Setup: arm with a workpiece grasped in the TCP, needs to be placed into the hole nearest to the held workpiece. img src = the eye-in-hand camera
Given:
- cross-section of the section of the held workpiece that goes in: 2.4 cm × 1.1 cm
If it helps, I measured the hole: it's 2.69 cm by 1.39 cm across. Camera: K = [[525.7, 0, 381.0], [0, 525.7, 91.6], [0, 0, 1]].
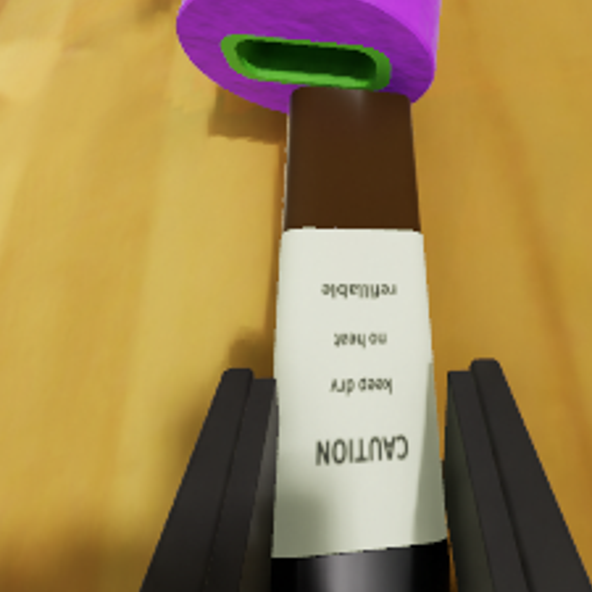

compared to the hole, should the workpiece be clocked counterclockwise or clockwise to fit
counterclockwise

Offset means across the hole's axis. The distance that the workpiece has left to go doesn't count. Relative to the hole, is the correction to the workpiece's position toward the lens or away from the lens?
Toward the lens

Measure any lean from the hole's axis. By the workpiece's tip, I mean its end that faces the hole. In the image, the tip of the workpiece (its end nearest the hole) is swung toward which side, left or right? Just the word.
left

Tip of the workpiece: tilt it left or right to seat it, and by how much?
Right by 8°

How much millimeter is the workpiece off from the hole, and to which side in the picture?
10 mm to the right

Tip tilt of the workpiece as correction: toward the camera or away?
As correction, the tip should be tilted 4° toward the camera.

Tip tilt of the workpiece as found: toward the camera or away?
As found, the tip is tilted 4° away from the camera.

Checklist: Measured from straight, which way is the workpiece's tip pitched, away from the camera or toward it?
The tip is pitched 4° away from the camera.

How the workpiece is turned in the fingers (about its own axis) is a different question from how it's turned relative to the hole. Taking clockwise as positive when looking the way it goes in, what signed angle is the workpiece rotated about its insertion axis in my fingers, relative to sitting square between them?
11°

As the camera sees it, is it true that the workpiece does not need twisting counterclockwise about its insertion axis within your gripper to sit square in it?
No

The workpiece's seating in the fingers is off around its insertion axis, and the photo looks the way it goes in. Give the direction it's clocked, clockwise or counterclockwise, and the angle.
clockwise, 11°
